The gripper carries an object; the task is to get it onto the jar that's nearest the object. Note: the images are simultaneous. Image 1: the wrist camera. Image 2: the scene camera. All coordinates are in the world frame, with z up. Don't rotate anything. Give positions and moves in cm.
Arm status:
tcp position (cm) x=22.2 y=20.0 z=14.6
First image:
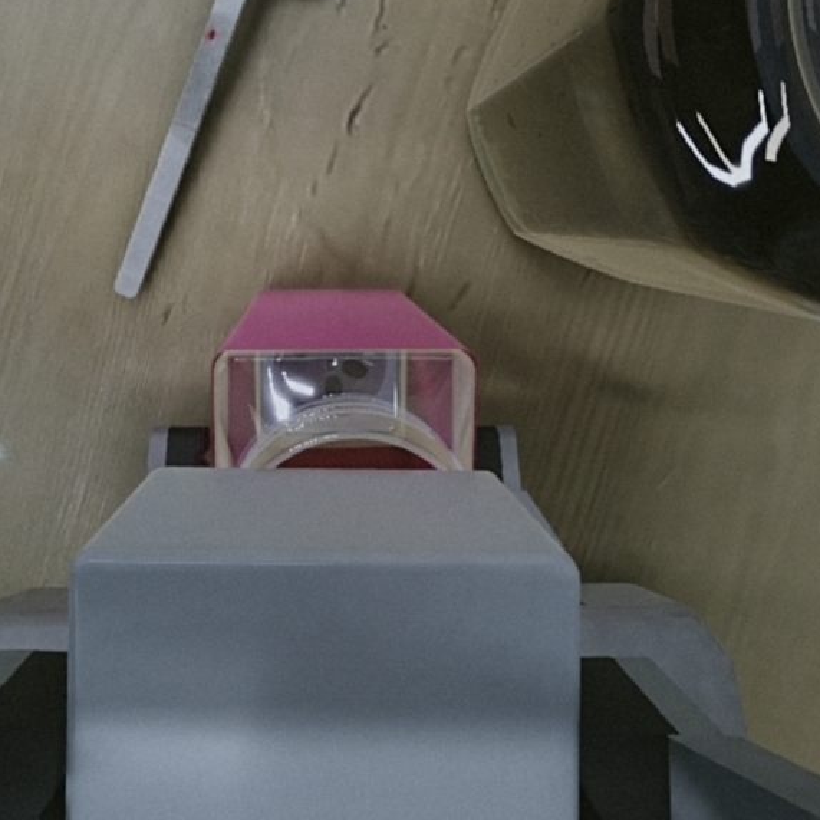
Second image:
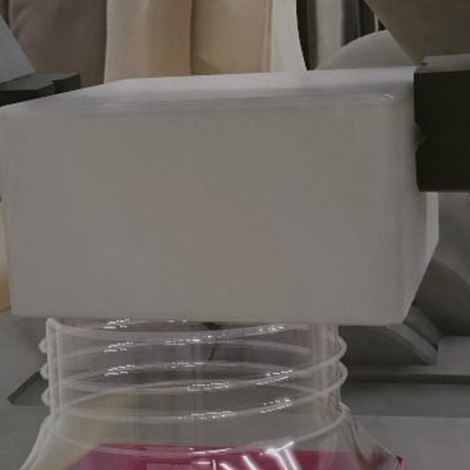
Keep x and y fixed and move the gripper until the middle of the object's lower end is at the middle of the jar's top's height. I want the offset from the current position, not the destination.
x=0.0 y=0.0 z=-0.3
